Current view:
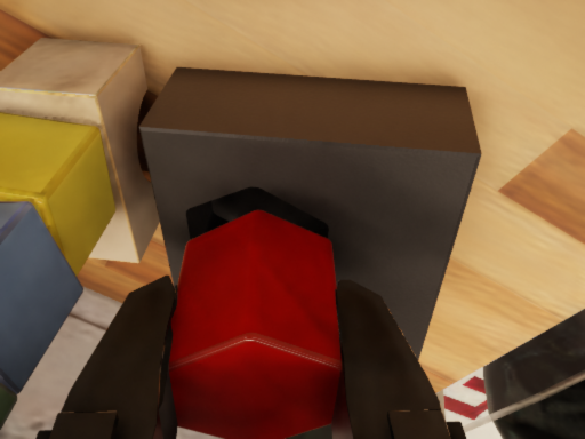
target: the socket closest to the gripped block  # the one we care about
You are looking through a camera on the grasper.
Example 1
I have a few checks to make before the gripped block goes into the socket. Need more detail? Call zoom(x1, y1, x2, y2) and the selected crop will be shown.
zoom(160, 89, 510, 439)
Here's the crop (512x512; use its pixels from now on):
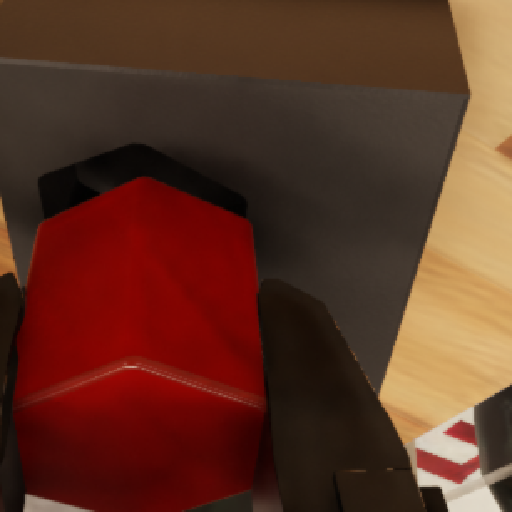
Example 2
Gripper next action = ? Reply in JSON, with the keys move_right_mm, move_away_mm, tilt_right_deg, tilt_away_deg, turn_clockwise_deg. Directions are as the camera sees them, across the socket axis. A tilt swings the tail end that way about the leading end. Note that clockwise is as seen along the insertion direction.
{"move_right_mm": -2.2, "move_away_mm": 1.2, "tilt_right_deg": -9, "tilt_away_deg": 5, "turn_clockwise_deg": 0}
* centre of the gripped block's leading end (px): x=147, y=263
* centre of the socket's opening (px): x=143, y=230
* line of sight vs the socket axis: 46 degrees
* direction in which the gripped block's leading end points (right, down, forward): [-0.05, -0.64, 0.77]
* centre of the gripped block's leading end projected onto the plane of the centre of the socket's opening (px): x=155, y=228
